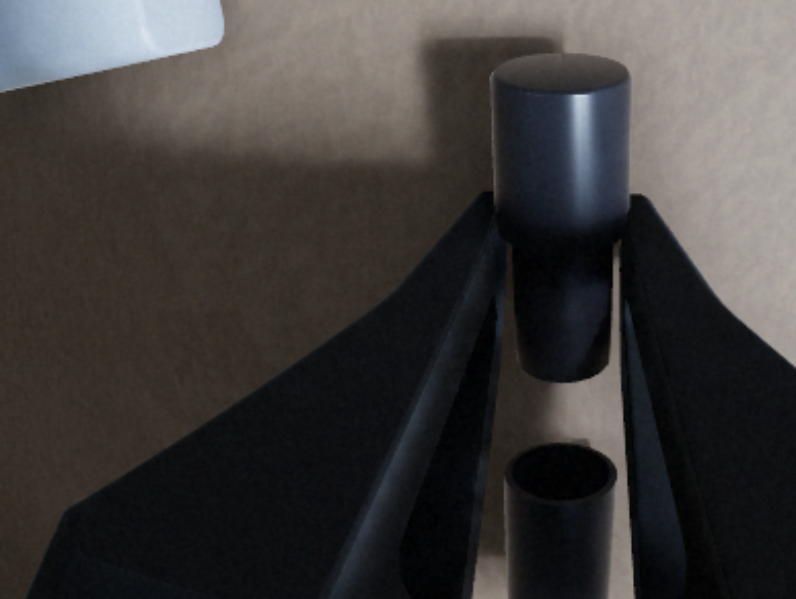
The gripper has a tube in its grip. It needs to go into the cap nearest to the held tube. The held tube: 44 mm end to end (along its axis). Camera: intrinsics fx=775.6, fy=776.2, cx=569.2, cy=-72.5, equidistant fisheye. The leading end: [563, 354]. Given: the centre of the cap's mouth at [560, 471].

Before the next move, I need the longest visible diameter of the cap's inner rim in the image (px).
100
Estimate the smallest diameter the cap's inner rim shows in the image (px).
55
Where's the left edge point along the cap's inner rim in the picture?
[511, 470]
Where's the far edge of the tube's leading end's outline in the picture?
[563, 328]
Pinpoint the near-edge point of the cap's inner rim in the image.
[560, 500]
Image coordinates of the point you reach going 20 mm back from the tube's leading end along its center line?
[562, 237]
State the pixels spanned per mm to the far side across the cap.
3.6
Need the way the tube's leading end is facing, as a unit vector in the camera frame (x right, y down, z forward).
[0.00, 0.99, 0.10]
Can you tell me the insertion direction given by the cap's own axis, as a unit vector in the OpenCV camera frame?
[-0.02, 1.00, -0.05]
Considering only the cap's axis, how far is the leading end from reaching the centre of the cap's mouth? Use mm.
23.5 mm
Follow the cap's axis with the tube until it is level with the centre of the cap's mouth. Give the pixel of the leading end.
[560, 478]
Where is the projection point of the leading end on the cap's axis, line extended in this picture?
[563, 348]
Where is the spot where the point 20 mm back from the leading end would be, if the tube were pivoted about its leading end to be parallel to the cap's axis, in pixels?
[566, 228]
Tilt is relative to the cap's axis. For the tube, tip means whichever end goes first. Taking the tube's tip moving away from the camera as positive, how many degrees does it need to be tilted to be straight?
-8.8°
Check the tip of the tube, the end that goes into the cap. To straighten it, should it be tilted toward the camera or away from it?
Toward the camera
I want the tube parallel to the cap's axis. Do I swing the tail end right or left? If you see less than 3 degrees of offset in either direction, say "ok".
ok
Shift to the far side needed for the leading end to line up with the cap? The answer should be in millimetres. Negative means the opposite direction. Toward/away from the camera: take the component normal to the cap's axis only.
1.9
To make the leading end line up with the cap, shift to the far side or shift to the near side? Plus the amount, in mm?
1.9 mm to the far side
